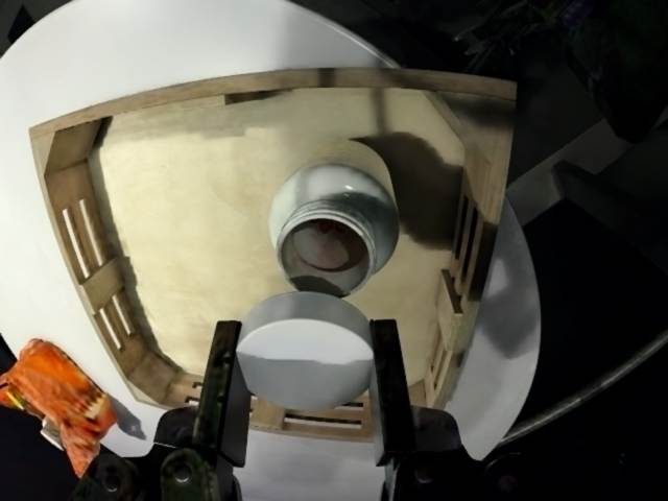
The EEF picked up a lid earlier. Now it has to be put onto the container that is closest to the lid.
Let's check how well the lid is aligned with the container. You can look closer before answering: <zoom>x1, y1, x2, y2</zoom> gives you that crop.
<zoom>230, 160, 550, 480</zoom>
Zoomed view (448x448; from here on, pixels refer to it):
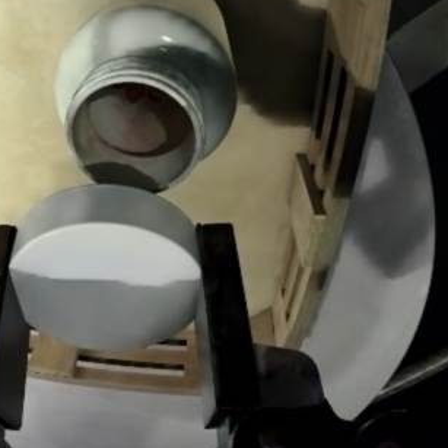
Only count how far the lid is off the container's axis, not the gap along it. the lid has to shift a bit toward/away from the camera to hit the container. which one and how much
toward, 11.8 mm
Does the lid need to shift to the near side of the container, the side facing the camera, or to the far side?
near
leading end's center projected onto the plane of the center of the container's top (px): (127, 178)
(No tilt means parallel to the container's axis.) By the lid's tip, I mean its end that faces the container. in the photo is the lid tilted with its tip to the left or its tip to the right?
left
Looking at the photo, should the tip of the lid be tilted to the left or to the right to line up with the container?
To the right.
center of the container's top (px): (131, 139)
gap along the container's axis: 3.01 cm
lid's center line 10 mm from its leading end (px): (105, 293)
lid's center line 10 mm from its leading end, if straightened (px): (98, 292)
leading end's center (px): (107, 258)
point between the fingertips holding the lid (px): (108, 249)
